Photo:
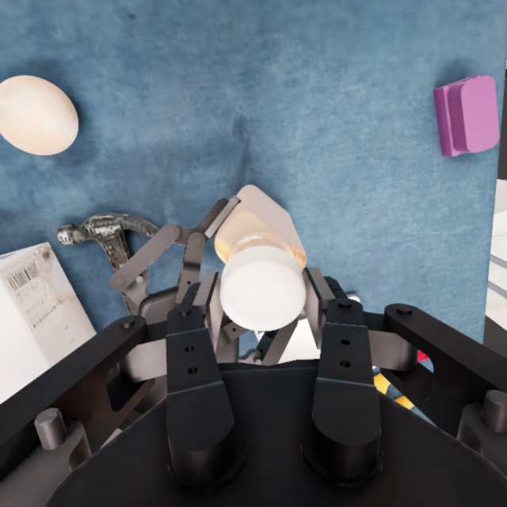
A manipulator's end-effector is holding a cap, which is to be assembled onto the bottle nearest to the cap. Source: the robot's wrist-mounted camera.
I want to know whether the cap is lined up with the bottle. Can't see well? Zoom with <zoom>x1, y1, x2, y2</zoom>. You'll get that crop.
<zoom>150, 190, 320, 360</zoom>
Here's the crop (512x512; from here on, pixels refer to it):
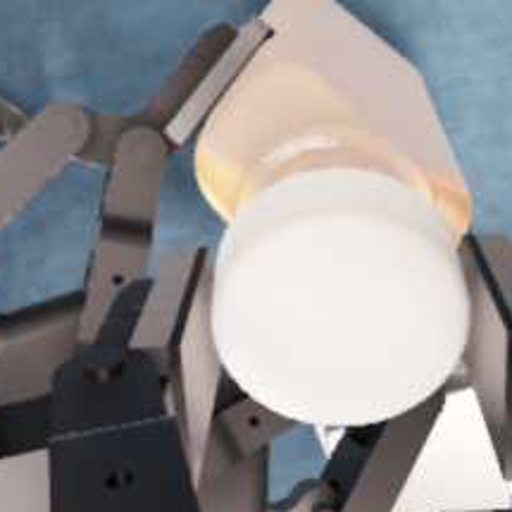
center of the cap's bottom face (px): (338, 274)
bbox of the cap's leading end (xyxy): [216, 165, 458, 368]
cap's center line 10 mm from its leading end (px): (340, 310)
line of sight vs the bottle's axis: 23 deg
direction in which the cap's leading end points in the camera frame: [-0.01, -0.50, 0.87]
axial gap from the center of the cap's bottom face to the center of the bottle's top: 24 mm
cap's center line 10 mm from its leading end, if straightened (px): (339, 300)
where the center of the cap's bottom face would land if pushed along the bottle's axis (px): (336, 221)

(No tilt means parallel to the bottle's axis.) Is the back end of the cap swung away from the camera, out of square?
Yes

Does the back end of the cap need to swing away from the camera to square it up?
No

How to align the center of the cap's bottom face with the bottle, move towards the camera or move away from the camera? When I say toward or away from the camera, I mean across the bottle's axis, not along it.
away

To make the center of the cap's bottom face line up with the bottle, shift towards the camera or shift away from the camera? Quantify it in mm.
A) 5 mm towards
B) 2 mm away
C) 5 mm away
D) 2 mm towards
C
